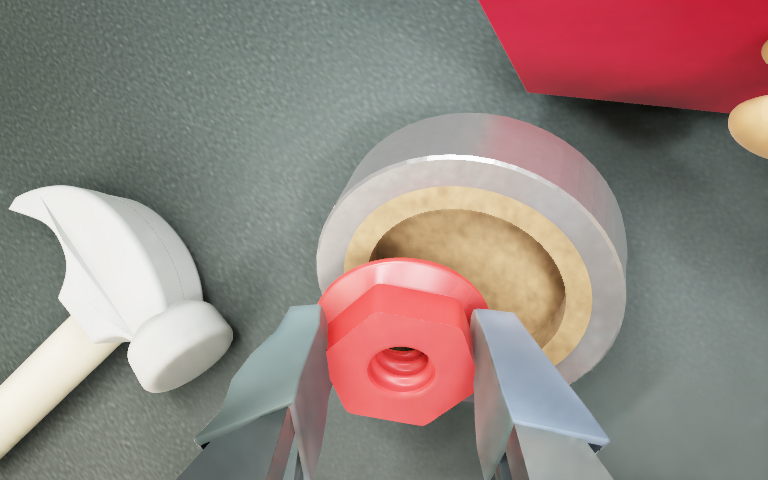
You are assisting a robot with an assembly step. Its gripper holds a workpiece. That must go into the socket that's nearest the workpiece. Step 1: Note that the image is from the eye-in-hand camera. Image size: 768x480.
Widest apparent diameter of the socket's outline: 202 px
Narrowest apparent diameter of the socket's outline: 155 px
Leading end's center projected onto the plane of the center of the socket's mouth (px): (409, 306)
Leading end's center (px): (402, 327)
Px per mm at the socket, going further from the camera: 3.8
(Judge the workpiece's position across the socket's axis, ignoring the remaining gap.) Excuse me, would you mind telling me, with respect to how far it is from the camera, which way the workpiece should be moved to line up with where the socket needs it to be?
Nearer the camera
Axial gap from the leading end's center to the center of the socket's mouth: 7 mm
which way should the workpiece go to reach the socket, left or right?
right
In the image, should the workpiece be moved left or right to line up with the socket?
Right
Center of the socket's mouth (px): (462, 294)
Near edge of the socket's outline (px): (490, 214)
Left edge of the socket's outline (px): (368, 263)
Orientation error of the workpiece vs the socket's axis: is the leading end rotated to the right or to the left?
Left
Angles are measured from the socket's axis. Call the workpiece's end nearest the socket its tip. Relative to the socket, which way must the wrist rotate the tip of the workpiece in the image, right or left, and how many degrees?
Right, 12 degrees
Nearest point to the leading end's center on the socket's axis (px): (457, 315)
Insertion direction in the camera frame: [0.25, -0.56, 0.79]
